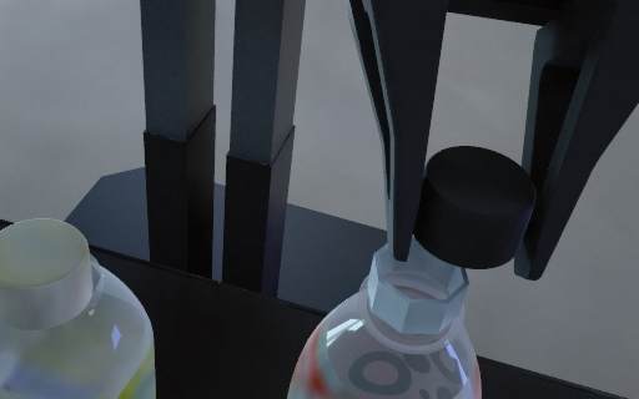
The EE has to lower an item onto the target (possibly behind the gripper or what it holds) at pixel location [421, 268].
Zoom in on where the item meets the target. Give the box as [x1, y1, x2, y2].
[300, 120, 560, 380]
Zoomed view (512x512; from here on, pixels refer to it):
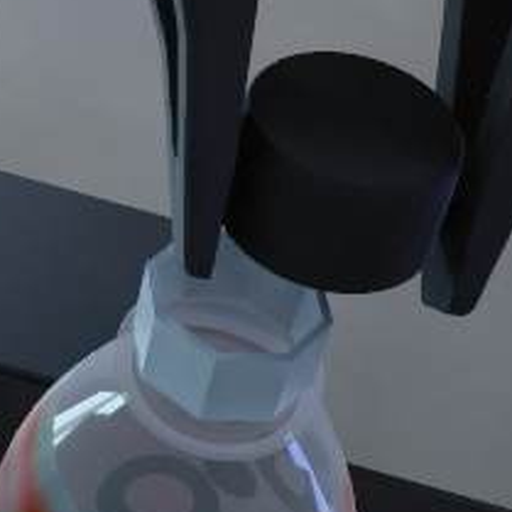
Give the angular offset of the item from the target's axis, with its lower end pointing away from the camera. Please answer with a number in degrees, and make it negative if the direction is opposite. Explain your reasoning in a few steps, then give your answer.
Lower end at (324, 212)
10 mm back along its center line: (342, 154)
If it were straight, that would be at (342, 157)
The difference has a component of 3.1 px further from the camera
At about 4.68 px/mm, that's 3.1 / 4.68 = 0.7 mm
Its tail end leans asin(0.7 / 10) = 4° that way, so its lower end points nearer to the camera
=> -4
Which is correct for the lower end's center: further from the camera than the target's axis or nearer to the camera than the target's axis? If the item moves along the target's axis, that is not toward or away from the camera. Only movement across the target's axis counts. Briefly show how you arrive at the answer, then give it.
Lower end at (324, 212), target at (240, 292)
Gap along the axis ≈ 15.6 mm
Pushed straight on, it lands at (299, 291)
Its miss has a component of 17.6 px further from the camera
Scale that way ≈ 4.86 px/mm
Offset = 17.6 / 4.86 = 3.6 mm
=> further
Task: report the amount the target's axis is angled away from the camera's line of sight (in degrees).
46 degrees
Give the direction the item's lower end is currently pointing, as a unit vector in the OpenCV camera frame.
[-0.12, 0.79, 0.60]
